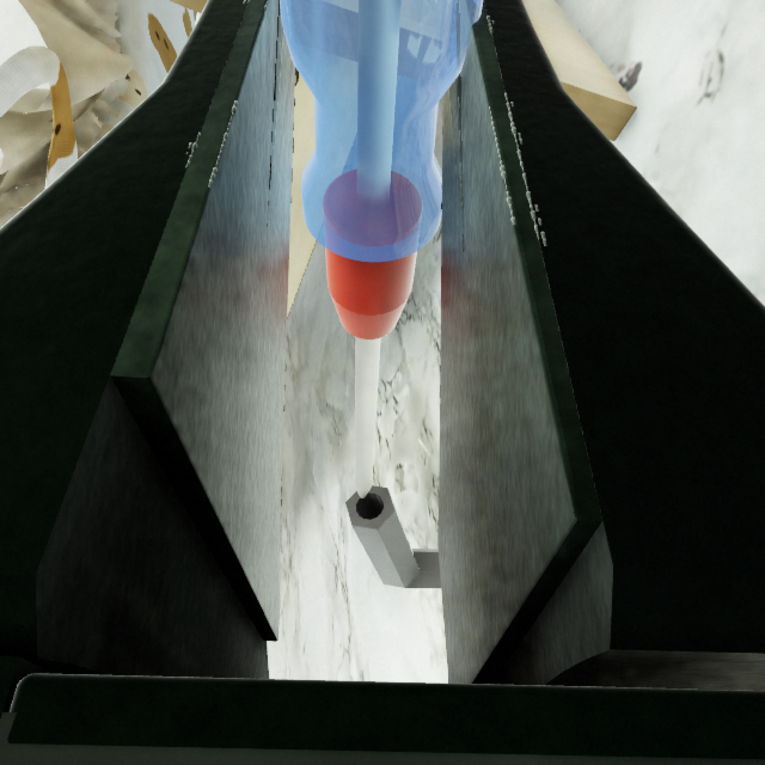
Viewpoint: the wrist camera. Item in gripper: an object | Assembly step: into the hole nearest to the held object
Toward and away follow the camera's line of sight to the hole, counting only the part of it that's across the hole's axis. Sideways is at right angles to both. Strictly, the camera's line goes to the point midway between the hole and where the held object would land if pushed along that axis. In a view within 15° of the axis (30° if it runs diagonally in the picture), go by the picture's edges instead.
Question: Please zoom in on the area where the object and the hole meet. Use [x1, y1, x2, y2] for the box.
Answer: [290, 410, 420, 540]
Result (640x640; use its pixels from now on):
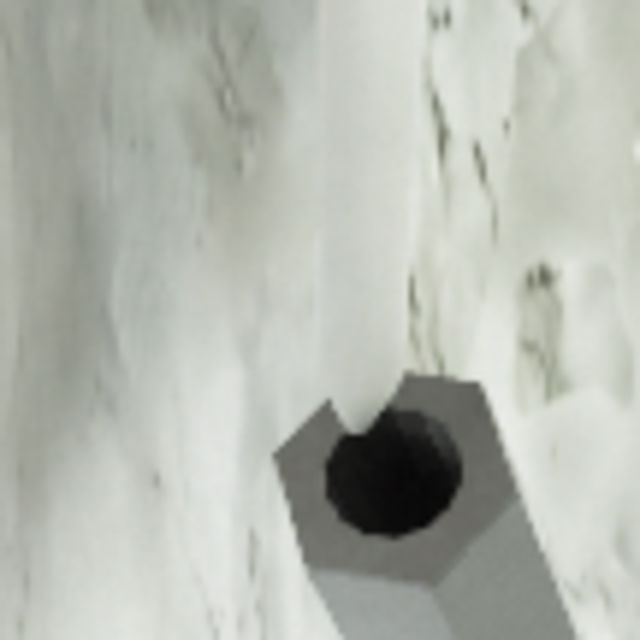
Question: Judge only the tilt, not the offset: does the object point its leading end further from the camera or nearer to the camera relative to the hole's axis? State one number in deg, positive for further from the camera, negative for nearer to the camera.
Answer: 8.2
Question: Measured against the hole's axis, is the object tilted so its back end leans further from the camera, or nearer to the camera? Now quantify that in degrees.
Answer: Nearer, 8.2 deg
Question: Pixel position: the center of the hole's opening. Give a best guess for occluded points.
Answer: [393, 472]
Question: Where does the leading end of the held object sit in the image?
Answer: [357, 423]
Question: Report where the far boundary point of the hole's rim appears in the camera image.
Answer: [366, 415]
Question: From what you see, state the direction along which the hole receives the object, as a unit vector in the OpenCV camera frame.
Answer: [0.18, 0.56, 0.81]
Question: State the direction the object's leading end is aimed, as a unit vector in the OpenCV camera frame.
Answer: [-0.04, 0.52, 0.85]
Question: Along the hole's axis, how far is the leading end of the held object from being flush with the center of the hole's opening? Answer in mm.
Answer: 7.3 mm
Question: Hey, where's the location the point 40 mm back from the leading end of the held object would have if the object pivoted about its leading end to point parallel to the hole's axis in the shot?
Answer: [182, 55]
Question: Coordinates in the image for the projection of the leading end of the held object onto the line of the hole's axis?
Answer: [367, 417]
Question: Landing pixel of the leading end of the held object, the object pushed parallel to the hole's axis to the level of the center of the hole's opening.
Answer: [383, 477]
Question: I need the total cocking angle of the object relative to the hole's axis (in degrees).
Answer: 13.0 deg
